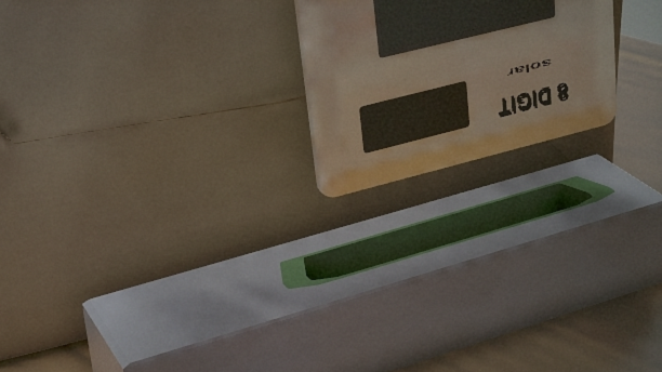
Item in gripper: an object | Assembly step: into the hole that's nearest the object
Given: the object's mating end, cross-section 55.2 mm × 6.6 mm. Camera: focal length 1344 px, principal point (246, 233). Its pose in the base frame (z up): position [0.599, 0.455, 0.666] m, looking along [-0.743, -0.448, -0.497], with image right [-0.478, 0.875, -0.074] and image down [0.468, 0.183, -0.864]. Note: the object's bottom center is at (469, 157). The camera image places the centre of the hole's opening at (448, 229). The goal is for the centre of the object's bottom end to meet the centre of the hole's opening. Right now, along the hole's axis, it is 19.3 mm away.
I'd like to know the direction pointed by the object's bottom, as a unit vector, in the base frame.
[0.10, 0.12, -0.99]

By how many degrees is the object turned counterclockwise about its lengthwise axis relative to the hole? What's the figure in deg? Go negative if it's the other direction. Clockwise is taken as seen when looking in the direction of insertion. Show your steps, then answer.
Across its bottom, its midline runs from (320, 197) to (608, 120)
Matched to the hole, that would run from (322, 198) to (606, 120)
So it's rolled about 1° clockwise
Final answer: -1

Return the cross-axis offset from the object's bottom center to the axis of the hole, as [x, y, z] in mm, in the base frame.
[-8.1, -6.8, 0.0]

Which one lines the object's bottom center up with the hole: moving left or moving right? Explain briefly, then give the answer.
Bottom at (469, 157), hole at (448, 229)
Gap along the axis ≈ 19.3 mm
Pushed straight in, it lands at (468, 258)
Its miss has a component of 20.3 px right
Scale that way ≈ 5.81 px/mm
Offset = 20.3 / 5.81 = 3.5 mm
Final answer: Left

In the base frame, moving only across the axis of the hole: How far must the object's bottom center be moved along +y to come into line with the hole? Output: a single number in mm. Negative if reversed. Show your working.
Move right ≈ -3.5 mm, along [-0.35, 0.94, 0.00]
Move farther from the camera ≈ 9.9 mm, along [-0.94, -0.35, 0.00]
y: -3.5 × 0.94 + 9.9 × -0.35 = -6.8 mm
Final answer: -6.8

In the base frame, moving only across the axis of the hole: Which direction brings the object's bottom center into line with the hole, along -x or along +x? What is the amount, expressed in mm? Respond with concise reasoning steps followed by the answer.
Move right ≈ -3.5 mm, along [-0.35, 0.94, 0.00]
Move farther from the camera ≈ 9.9 mm, along [-0.94, -0.35, 0.00]
x: -3.5 × -0.35 + 9.9 × -0.94 = -8.1 mm
Final answer: -x, 8.1 mm

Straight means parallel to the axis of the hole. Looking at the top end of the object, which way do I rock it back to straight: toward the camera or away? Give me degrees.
Toward the camera, 8°

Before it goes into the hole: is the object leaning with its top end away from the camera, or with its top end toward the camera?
away

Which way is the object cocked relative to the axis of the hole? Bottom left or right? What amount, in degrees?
Right, 5°

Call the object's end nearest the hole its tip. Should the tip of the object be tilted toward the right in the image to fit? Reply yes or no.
no

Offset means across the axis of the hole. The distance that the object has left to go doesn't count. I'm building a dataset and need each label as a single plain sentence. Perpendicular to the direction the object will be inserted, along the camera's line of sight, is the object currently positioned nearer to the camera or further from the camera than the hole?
It is positioned nearer to the camera.

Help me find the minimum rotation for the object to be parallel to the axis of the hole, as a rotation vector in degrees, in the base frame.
[-7, 6, 0]
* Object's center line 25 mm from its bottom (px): (457, 7)
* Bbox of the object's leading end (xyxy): [312, 118, 614, 202]
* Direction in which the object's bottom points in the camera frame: [0.13, 0.92, 0.36]
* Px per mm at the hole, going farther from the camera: 2.8
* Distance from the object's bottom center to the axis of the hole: 10.5 mm
